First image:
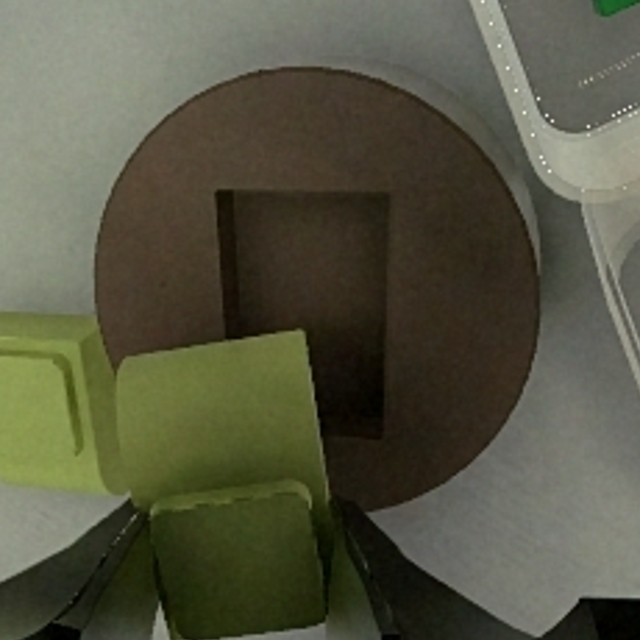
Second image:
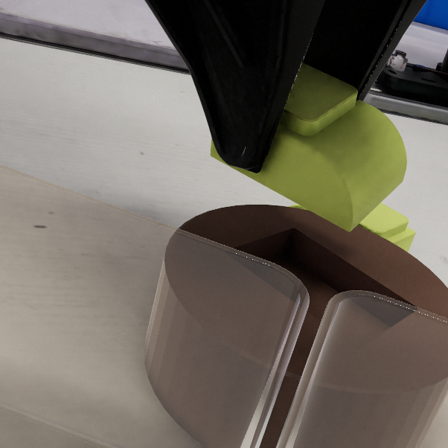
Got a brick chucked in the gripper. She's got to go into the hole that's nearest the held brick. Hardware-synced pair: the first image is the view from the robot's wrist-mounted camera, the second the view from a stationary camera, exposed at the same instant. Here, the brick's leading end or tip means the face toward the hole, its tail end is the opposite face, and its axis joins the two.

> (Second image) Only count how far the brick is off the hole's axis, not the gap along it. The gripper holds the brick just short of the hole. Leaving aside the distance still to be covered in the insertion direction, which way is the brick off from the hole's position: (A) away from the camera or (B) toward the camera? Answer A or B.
A
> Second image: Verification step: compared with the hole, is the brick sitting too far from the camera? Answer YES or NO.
YES
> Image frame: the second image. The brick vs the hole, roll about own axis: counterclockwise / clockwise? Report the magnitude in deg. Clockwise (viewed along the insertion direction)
8° counterclockwise
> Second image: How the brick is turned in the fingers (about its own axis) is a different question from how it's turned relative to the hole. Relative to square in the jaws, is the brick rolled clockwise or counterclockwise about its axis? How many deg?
12° counterclockwise
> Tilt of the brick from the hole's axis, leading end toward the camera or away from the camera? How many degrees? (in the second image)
14° away
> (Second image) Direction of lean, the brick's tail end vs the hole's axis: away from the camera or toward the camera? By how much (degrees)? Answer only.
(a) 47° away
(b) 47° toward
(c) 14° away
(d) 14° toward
d
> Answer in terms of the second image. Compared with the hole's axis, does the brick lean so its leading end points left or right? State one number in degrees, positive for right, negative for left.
5
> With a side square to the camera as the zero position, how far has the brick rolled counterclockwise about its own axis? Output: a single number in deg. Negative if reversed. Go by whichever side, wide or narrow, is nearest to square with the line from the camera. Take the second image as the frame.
-27
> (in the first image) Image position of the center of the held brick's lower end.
[238, 467]
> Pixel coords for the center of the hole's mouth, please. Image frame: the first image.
[302, 321]
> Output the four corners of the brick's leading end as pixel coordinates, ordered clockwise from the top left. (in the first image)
[123, 357], [303, 328], [340, 564], [181, 586]
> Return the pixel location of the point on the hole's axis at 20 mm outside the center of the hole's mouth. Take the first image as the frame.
[276, 357]
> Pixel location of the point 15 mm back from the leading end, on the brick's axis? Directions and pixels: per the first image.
[233, 504]
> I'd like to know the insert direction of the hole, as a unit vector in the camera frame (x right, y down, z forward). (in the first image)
[0.25, -0.49, 0.83]
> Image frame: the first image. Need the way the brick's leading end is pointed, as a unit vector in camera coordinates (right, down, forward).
[0.01, -0.46, 0.89]
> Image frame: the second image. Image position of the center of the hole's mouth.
[322, 280]
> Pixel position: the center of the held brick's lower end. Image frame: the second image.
[307, 169]
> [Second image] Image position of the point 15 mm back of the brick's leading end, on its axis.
[316, 125]
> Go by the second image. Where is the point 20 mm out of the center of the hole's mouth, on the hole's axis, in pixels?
[343, 220]
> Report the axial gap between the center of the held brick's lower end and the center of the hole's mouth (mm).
25
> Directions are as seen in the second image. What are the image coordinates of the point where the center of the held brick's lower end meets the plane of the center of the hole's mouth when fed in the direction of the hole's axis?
[285, 240]
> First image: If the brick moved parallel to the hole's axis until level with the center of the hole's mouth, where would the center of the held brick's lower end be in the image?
[272, 412]
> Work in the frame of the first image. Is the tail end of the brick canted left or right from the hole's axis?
right
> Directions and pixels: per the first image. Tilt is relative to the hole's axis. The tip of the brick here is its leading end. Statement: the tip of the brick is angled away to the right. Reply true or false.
false
